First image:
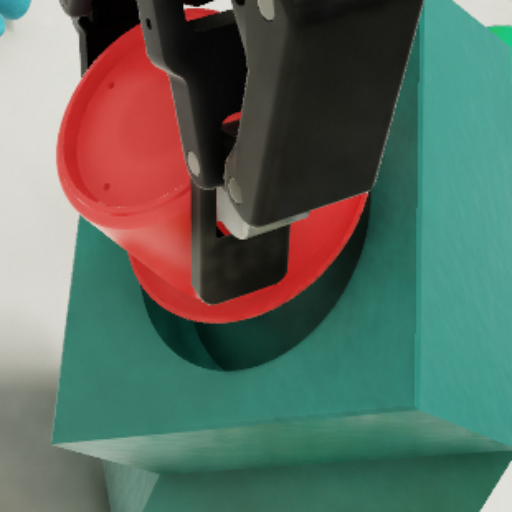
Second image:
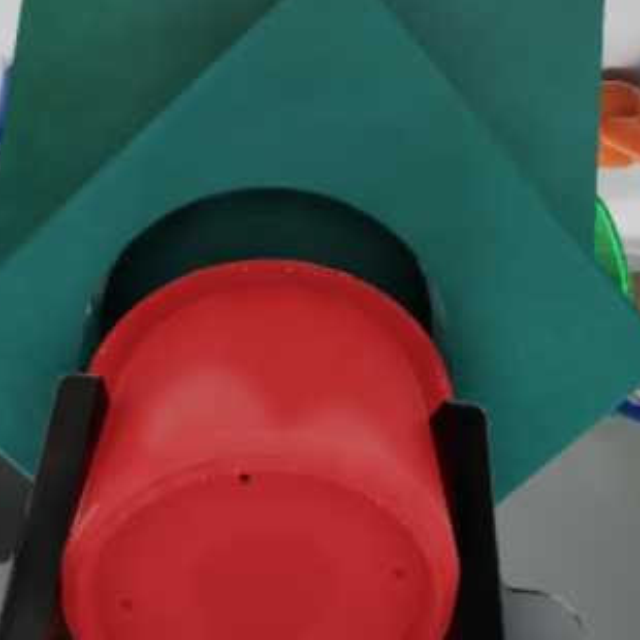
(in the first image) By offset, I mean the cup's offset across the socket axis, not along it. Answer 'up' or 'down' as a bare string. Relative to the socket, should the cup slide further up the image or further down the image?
down
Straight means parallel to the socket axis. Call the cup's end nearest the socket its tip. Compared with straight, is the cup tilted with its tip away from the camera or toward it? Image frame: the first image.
It's tilted with its tip away from the camera.
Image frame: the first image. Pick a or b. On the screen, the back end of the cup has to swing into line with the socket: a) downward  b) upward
a
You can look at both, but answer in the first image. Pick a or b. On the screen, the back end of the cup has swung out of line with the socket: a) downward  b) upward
b
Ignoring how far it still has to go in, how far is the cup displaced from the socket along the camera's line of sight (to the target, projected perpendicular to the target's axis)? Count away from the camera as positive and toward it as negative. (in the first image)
-1 mm
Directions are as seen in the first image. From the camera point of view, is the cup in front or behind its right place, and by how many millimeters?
In front, 1 mm
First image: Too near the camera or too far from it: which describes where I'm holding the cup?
Too near the camera.
